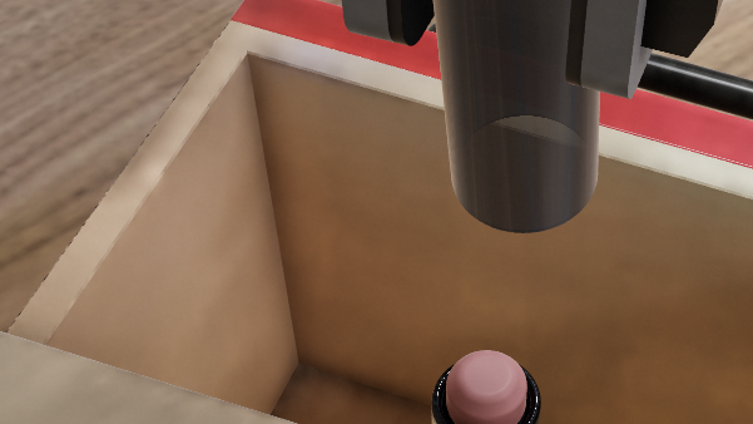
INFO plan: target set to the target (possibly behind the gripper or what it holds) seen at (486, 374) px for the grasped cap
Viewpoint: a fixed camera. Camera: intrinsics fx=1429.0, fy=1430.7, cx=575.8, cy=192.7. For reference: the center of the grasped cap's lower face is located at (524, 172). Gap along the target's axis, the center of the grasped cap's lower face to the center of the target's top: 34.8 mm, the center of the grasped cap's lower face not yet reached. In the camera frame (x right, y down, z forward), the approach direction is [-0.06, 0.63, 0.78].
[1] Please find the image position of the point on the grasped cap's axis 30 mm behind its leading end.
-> (518, 12)
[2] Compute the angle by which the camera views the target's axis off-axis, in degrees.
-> 31.6°
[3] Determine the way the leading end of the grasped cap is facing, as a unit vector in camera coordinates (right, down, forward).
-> [-0.01, 0.57, 0.82]
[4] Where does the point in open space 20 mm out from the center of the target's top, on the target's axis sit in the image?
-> (488, 293)
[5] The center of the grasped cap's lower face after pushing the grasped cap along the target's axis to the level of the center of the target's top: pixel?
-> (516, 324)
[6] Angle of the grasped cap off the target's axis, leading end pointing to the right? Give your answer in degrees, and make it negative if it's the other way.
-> +3.1
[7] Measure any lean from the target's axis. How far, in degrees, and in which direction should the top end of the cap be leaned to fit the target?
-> 3.1° to the right
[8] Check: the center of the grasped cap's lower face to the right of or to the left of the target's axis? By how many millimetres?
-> Right, 4.0 mm
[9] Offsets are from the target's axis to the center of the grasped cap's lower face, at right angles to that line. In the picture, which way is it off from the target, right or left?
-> right
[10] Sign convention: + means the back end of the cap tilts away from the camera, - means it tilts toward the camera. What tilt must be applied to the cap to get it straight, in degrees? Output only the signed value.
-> +4.0
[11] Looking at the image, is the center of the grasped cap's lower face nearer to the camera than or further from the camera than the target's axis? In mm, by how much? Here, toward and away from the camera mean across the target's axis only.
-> Further, 8.6 mm
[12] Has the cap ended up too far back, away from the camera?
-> Yes
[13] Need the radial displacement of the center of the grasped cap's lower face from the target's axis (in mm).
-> 9.5 mm
